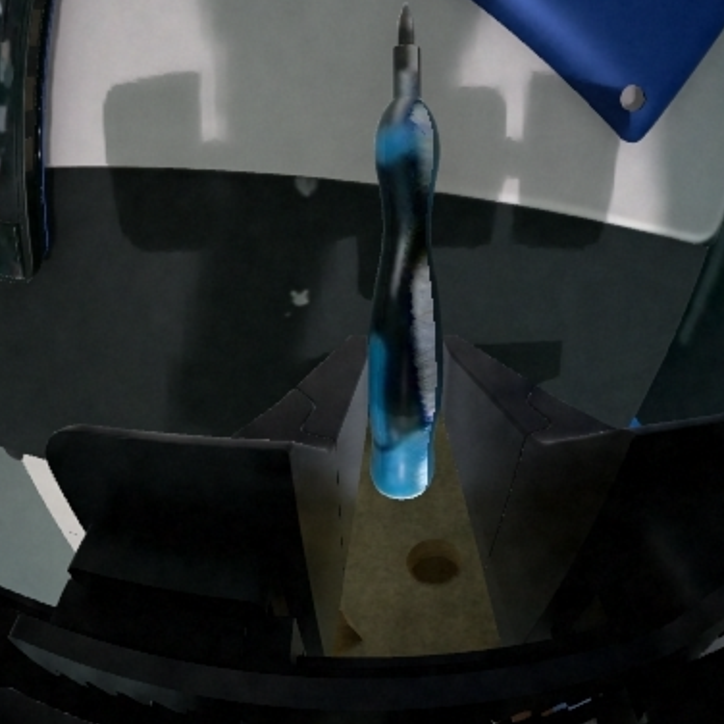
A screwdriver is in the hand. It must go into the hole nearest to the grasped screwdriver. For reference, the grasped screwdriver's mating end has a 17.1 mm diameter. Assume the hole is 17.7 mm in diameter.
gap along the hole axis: 34 mm
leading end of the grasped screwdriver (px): (401, 486)
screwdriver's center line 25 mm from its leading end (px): (404, 408)
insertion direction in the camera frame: [0.13, 0.87, 0.47]
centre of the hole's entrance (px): (433, 561)

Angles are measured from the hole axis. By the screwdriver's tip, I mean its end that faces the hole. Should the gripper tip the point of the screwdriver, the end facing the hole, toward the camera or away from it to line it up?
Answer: Away from it

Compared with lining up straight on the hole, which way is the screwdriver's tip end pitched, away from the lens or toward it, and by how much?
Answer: Toward the lens, 12.2°
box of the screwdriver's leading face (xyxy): [375, 470, 427, 502]

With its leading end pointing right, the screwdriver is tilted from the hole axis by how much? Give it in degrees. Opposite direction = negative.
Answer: -7.5
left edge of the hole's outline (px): (406, 564)
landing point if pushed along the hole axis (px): (410, 547)

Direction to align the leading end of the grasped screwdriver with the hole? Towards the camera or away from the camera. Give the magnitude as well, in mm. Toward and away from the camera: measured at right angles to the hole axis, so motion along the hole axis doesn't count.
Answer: 6 mm towards
